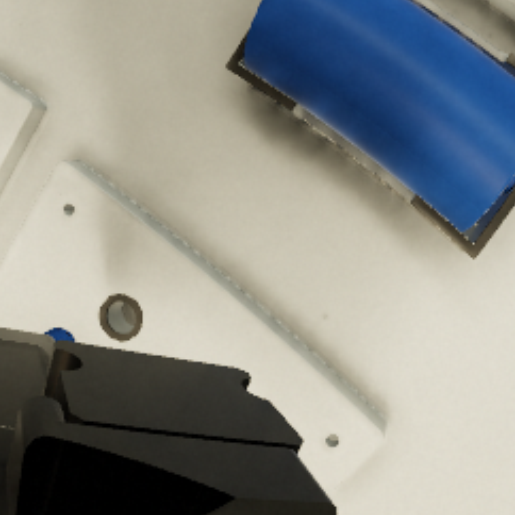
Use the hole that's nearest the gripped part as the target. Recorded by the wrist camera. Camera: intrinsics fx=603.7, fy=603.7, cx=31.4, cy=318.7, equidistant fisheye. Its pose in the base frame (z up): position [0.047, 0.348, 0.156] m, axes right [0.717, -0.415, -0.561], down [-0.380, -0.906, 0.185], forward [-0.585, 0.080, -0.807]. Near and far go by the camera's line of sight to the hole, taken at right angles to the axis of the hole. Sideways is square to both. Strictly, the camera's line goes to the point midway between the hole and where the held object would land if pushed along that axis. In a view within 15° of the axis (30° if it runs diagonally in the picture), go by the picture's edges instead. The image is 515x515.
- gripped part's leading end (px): (59, 344)
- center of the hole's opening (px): (120, 317)
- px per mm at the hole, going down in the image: 3.8
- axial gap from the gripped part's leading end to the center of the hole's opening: 26 mm
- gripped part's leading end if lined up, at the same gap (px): (69, 339)
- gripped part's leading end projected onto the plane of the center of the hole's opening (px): (111, 322)

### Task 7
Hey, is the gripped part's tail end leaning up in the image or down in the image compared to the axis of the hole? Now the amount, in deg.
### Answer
Can't tell exactly from this view: somewhere between 10° up and 23° down. I'd look again from closer, or from another side.

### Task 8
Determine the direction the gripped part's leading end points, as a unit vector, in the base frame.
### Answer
[-0.13, 0.11, -0.99]

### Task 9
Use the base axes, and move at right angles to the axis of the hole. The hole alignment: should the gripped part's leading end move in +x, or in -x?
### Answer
+x

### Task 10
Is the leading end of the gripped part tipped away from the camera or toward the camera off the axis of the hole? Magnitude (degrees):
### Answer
Unclear from this view: somewhere between 9° toward and 24° away. I'd look again from closer, or from another side.

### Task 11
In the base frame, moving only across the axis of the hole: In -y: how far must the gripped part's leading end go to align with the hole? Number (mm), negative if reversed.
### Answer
0

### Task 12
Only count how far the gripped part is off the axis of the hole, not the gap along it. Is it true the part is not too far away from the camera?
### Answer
No

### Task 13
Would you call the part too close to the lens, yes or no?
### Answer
No

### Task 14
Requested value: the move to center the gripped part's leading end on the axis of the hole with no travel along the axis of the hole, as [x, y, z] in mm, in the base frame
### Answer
[3.0, 0.1, 0.0]
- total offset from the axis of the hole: 3 mm
